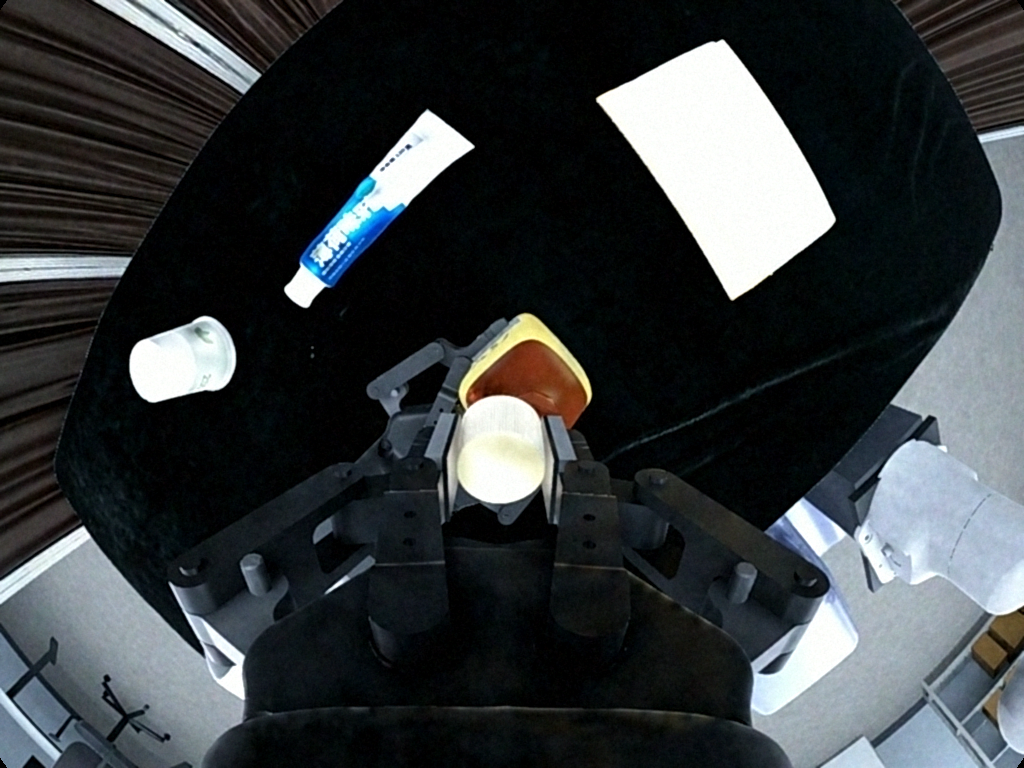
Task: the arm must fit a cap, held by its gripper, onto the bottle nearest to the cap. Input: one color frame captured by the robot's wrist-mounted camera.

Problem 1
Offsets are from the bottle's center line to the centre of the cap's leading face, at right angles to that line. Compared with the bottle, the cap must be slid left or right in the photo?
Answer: Right
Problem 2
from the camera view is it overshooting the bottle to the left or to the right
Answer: to the left
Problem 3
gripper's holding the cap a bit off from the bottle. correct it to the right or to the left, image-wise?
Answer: to the right
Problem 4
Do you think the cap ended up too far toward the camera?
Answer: Yes
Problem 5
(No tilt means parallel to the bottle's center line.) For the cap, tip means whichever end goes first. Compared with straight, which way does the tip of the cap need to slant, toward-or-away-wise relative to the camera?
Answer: Away from the camera
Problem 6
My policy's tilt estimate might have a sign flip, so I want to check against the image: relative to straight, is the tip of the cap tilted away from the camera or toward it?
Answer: The tip is tilted toward the camera.
